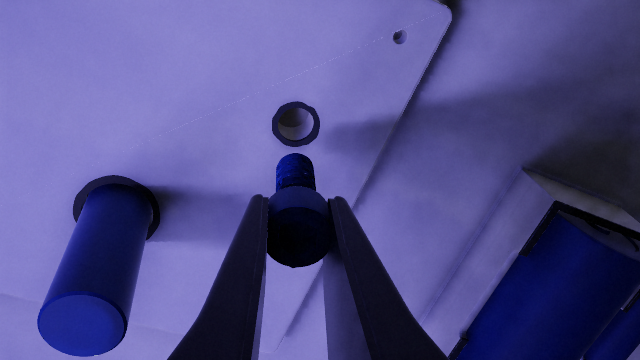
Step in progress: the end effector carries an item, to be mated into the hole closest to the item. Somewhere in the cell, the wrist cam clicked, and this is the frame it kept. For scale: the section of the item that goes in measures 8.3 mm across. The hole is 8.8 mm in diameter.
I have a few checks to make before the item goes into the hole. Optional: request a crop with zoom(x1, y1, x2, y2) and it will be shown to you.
zoom(170, 90, 340, 260)
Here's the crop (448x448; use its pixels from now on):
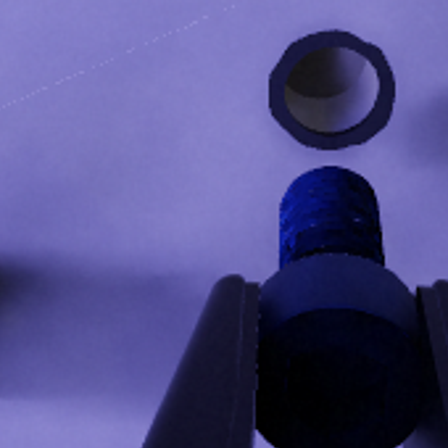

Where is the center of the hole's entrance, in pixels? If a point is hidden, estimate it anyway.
[332, 92]

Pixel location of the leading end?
[329, 208]

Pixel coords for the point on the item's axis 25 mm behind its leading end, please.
[331, 367]

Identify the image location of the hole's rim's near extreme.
[320, 48]

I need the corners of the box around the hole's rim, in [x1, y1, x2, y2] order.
[284, 47, 379, 136]

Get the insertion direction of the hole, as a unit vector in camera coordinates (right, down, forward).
[-0.15, -0.46, 0.88]

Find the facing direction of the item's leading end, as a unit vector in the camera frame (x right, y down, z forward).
[-0.04, -0.45, 0.89]

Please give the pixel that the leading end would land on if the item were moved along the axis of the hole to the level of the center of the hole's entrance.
[308, 127]

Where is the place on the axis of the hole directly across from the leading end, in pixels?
[356, 169]

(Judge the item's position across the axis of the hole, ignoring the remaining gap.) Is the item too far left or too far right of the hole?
left

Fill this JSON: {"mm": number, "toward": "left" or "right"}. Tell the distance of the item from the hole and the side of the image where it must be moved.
{"mm": 3.0, "toward": "right"}

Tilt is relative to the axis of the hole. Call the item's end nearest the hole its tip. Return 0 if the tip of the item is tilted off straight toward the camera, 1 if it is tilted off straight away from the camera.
1

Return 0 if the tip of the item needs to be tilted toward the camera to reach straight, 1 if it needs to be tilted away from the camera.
0

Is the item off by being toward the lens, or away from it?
Away from the lens, 2.7 mm.

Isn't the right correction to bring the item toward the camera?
Yes
